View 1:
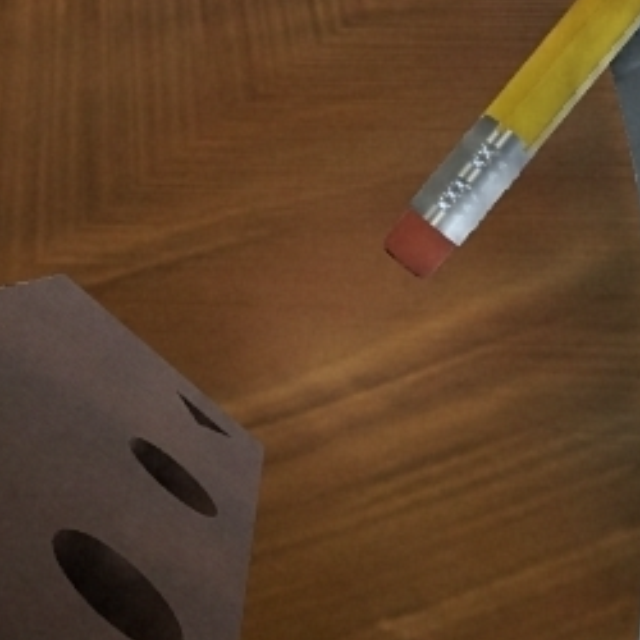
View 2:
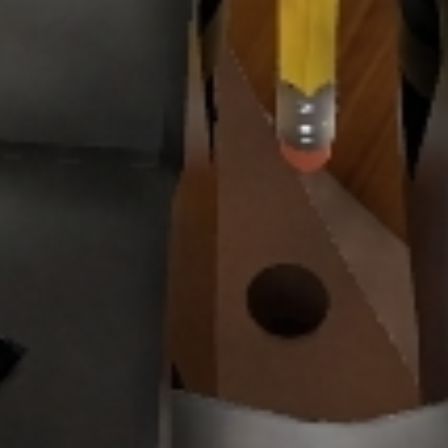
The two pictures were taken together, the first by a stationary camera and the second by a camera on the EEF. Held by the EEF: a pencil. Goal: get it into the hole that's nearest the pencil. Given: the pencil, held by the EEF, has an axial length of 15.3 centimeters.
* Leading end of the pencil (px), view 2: [305, 152]
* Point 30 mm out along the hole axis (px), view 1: [350, 265]
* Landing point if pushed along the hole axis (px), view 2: [302, 268]
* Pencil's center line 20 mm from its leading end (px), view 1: [514, 127]

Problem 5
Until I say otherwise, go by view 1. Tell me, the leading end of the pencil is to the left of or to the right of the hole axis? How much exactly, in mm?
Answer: Right, 4.2 mm

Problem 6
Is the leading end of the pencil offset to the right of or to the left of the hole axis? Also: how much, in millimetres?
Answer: Right, 4.2 mm

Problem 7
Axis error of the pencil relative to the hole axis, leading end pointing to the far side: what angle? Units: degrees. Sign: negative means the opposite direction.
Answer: 0
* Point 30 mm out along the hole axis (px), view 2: [287, 201]
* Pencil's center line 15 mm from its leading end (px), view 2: [306, 86]

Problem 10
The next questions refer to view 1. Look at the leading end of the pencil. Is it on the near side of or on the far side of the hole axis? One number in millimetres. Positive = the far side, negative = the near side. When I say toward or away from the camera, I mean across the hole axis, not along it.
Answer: 4.8

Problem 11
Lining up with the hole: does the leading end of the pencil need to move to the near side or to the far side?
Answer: Near side
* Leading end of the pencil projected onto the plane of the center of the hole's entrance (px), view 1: [207, 494]
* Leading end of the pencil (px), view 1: [400, 265]
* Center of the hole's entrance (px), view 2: [287, 300]
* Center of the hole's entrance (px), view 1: [173, 475]

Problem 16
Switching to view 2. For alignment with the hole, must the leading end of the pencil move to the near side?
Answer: Yes
